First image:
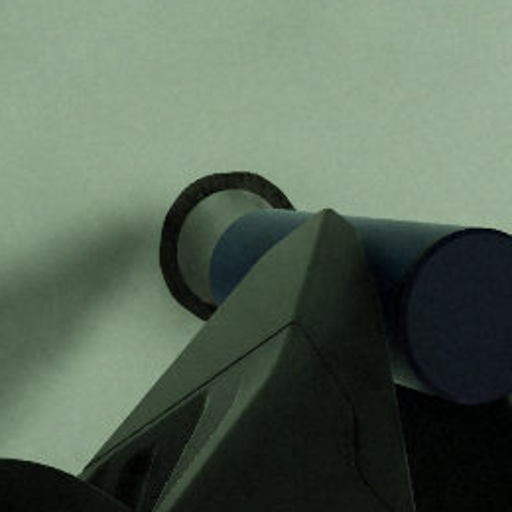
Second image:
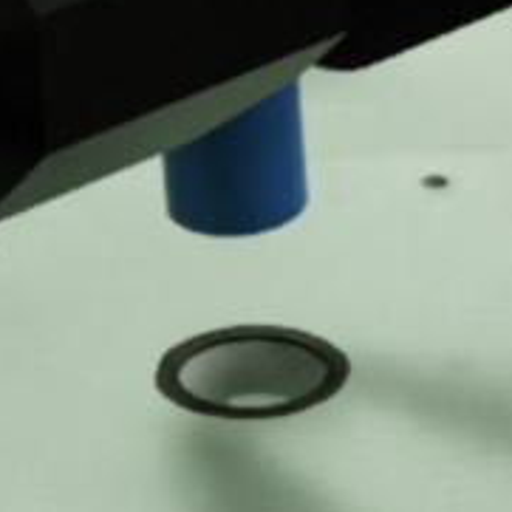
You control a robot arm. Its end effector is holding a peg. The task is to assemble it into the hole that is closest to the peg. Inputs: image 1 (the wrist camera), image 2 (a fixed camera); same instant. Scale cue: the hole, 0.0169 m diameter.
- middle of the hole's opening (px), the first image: (233, 249)
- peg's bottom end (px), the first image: (267, 272)
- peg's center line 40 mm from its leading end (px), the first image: (428, 305)
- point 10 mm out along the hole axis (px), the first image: (260, 257)
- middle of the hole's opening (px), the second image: (252, 370)
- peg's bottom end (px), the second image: (237, 206)
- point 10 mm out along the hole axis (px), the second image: (250, 294)
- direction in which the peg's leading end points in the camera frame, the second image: [0.06, 0.86, 0.50]
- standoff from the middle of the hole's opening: 23.4 mm
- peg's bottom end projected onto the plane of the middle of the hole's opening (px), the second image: (244, 389)
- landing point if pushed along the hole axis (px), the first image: (204, 251)
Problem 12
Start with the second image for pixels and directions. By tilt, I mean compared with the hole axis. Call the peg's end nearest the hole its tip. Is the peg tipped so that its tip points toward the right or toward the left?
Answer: Its tip points toward the right.
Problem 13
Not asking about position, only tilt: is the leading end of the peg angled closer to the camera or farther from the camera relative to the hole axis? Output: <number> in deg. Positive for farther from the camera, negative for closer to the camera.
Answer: -1
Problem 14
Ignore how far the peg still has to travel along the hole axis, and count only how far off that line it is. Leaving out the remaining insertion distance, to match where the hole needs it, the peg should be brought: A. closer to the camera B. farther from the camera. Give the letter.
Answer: B
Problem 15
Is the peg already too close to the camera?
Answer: Yes
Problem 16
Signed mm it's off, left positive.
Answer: 1.0 mm
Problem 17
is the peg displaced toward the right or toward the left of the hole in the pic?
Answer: toward the left
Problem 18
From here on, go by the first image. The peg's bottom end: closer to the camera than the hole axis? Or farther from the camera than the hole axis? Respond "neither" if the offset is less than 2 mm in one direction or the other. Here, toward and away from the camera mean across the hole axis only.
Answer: closer
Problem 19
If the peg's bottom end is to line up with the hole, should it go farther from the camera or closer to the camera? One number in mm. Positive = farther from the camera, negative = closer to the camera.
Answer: 4.1
